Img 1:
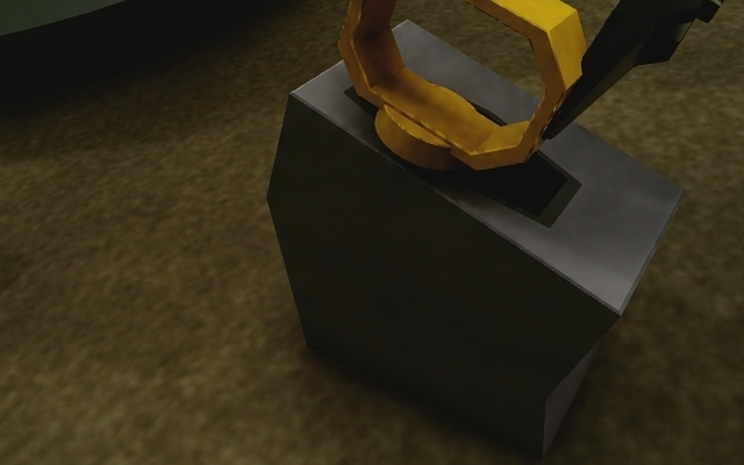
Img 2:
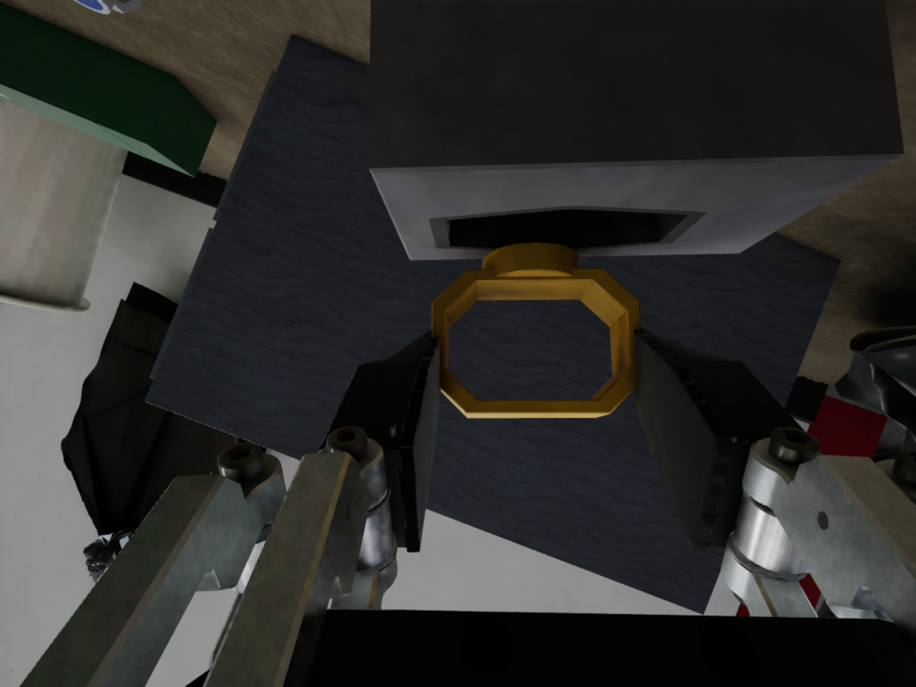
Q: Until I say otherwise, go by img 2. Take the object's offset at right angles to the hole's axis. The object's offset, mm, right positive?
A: -7.2 mm
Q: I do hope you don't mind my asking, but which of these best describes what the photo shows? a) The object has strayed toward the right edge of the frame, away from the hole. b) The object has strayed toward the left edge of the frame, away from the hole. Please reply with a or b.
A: b
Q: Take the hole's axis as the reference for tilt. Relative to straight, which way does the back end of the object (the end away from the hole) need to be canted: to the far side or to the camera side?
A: Far side
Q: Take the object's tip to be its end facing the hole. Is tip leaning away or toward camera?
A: away
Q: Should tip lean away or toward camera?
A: toward
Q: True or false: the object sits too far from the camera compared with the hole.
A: True
